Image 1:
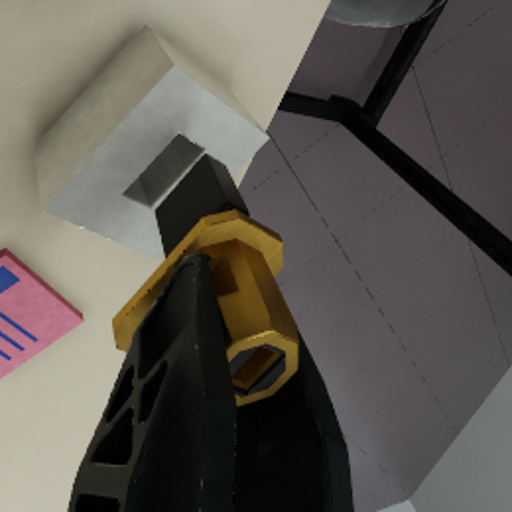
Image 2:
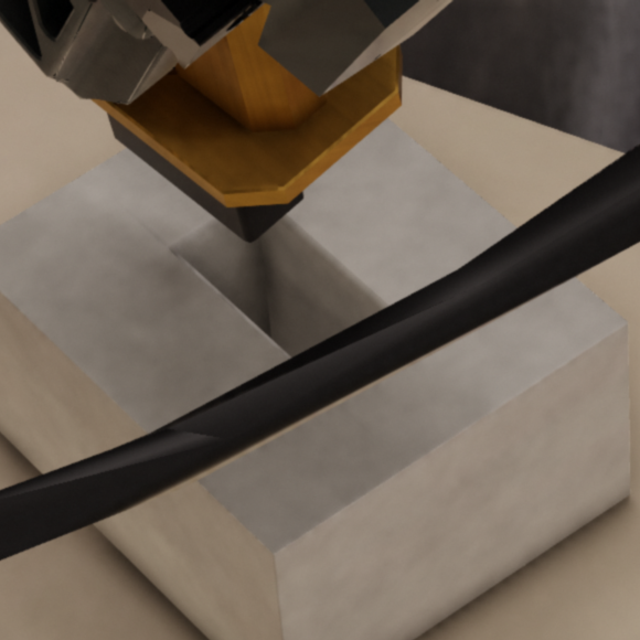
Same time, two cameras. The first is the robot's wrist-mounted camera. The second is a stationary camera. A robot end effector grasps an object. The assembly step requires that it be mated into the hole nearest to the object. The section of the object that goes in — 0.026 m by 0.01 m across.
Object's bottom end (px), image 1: [189, 187]
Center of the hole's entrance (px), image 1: [164, 171]
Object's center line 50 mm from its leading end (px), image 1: [242, 338]
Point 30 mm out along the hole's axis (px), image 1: [195, 237]
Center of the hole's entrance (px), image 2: [286, 285]
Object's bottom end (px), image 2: [209, 168]
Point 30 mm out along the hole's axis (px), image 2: [270, 120]
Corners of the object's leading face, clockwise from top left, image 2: [111, 138], [169, 88], [310, 198], [251, 250]
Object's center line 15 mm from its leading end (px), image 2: [188, 96]
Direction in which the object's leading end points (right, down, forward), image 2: [0.21, 0.54, 0.82]
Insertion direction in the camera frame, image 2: [0.12, 0.65, 0.75]
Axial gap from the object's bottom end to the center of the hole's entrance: 18.7 mm
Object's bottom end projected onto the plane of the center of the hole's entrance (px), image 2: [221, 269]
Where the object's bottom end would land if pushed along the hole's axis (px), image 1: [170, 150]
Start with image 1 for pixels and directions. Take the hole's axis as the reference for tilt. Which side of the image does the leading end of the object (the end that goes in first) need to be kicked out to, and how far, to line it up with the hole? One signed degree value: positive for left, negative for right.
6°
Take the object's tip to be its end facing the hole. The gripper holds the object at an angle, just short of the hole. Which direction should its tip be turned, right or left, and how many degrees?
Left, 6 degrees
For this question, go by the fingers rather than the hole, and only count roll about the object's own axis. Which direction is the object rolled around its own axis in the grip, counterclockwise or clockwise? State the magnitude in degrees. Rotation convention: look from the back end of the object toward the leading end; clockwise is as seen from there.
Counterclockwise, 1°
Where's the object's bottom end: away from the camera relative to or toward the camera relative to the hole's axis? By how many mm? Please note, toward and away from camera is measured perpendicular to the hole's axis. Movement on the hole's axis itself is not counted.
Toward, 7.3 mm
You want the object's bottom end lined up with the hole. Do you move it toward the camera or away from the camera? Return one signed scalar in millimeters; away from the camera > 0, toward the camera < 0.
7.3
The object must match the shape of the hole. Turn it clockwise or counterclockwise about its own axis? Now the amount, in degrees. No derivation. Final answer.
Clockwise, 4°
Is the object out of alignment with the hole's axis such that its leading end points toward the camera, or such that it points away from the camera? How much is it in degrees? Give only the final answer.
Away, 7°
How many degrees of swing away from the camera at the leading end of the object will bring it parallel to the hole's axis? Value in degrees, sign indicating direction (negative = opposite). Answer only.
-7
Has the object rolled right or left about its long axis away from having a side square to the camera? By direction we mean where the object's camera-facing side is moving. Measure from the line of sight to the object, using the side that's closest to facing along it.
Left
